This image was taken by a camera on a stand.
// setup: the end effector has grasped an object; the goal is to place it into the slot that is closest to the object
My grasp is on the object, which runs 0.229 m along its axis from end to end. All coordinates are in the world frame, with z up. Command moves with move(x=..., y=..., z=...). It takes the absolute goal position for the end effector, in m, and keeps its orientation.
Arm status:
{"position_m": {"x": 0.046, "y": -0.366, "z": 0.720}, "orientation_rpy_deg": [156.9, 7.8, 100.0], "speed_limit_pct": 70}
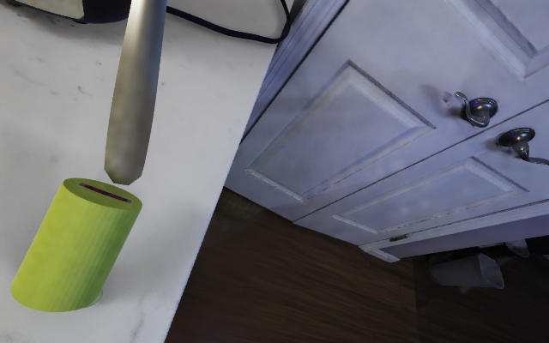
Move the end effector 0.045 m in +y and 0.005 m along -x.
move(x=0.041, y=-0.321, z=0.720)
